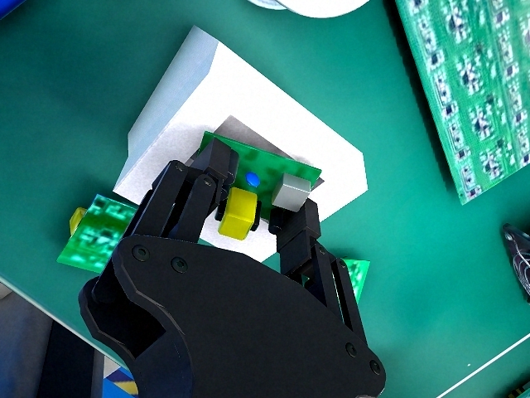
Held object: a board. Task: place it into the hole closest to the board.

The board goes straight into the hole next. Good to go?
Not yet. Roll the board 20 deg clockwise, as seen from its tail end. Then push it straight in.
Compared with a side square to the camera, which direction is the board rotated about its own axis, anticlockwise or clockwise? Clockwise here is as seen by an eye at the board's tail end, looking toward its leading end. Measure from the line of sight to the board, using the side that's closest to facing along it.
clockwise
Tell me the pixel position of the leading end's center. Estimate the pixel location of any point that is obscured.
[250, 181]
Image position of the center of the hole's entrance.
[251, 175]
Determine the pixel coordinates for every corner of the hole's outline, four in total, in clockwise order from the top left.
[230, 114], [325, 181], [268, 223], [178, 169]
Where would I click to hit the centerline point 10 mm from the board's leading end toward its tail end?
[247, 198]
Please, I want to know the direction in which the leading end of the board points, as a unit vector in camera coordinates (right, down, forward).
[0.09, -0.71, 0.70]
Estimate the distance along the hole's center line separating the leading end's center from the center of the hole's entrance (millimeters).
4.2 mm
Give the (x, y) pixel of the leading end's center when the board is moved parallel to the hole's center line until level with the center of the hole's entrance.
[251, 174]
